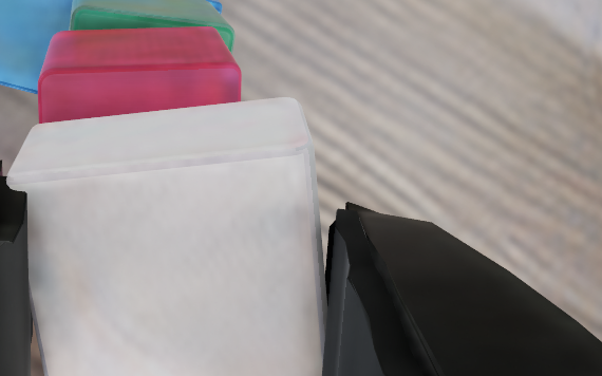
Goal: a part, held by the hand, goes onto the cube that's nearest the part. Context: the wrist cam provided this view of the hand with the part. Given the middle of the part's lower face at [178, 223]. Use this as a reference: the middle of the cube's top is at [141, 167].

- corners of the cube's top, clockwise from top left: [35, 68], [243, 64], [239, 258], [43, 266]
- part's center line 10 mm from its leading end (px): [175, 267]
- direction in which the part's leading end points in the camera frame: [0.04, -0.31, 0.95]
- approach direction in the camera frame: [-0.09, -0.24, 0.97]
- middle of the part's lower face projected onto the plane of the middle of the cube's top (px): [162, 152]
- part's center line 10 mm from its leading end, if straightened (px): [187, 261]
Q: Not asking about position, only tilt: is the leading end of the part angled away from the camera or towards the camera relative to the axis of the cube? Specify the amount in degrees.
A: 3 degrees towards
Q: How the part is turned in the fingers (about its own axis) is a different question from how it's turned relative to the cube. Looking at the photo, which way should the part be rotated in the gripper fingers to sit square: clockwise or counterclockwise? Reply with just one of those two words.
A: clockwise
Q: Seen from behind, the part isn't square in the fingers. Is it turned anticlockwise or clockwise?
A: anticlockwise
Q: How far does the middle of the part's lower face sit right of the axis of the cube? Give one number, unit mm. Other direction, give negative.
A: +3.3
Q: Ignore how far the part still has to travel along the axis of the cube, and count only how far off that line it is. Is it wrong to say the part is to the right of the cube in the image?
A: No
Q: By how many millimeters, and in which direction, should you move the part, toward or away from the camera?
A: 1.5 mm away from the camera
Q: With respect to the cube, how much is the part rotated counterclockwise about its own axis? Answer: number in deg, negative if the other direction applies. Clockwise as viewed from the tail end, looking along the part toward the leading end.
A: +8
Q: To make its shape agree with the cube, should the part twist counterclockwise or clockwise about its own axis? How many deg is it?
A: 8 degrees clockwise
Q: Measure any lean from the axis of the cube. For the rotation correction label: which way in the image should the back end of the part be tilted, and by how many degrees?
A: Right, 8°
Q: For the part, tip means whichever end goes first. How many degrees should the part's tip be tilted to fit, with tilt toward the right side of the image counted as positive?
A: -8°
